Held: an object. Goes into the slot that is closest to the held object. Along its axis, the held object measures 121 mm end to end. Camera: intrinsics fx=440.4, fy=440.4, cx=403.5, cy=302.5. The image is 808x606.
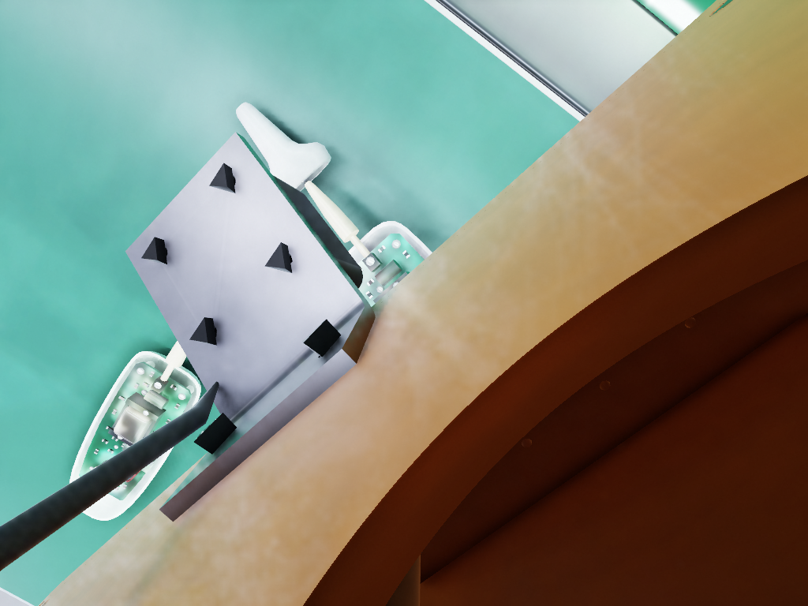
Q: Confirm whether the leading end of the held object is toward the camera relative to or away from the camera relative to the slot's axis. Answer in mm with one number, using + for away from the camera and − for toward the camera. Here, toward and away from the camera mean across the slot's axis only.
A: -10
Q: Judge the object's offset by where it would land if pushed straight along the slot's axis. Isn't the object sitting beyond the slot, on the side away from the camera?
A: No
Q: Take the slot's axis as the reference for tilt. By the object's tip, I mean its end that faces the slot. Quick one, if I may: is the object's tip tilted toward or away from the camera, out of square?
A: Away
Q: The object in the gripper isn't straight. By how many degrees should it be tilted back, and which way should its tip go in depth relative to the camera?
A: 13°, tip toward the camera
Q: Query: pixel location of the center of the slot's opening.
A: (306, 181)
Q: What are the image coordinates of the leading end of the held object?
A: (307, 183)
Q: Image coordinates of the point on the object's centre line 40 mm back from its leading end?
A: (379, 270)
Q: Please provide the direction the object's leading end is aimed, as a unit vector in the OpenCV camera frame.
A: [-0.64, -0.77, 0.07]
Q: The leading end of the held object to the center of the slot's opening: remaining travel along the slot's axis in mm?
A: 2 mm
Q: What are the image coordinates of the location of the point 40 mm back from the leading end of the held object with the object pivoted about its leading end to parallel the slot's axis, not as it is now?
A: (382, 269)
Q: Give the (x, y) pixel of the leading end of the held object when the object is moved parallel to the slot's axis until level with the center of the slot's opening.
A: (302, 178)
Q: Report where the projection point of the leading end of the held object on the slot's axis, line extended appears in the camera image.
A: (310, 186)
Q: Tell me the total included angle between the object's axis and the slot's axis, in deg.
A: 13 deg
